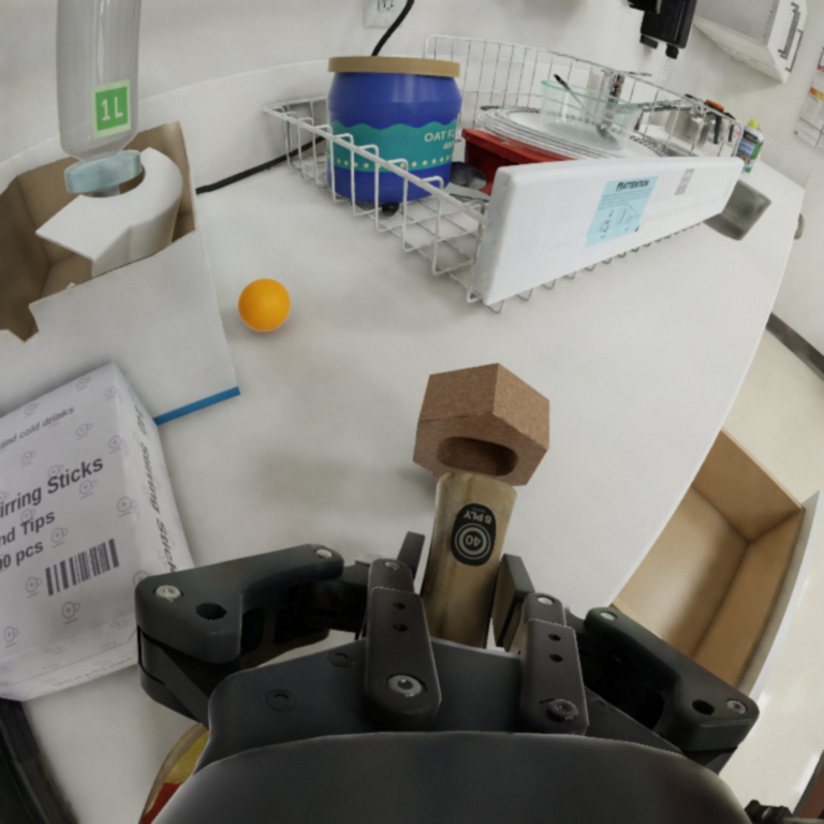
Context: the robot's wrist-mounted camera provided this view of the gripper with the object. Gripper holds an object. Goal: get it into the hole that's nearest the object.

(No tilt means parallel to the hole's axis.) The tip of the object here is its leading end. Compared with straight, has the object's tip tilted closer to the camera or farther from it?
Farther from the camera.
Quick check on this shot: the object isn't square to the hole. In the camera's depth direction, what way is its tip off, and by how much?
Away from the camera, 8°
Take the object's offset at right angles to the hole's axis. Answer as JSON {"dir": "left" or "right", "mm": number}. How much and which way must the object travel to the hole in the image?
{"dir": "left", "mm": 2.3}
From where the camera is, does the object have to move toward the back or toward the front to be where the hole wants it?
front
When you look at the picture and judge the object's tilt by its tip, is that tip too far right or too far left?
The tip is too far right.
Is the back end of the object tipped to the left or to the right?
left
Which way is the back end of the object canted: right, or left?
It's canted left.
